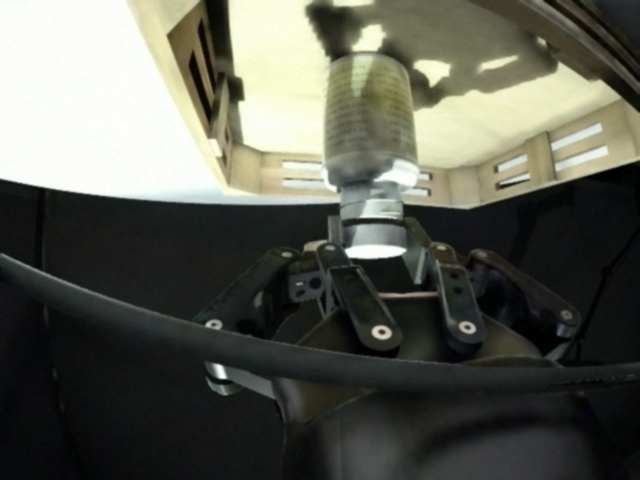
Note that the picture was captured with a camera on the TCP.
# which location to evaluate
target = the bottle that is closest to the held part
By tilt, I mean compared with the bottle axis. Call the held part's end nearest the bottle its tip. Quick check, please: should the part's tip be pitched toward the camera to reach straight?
Yes
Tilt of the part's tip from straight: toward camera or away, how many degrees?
Away, 8°
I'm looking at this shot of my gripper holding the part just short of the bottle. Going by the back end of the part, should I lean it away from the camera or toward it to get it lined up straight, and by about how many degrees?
Away from the camera, 8°
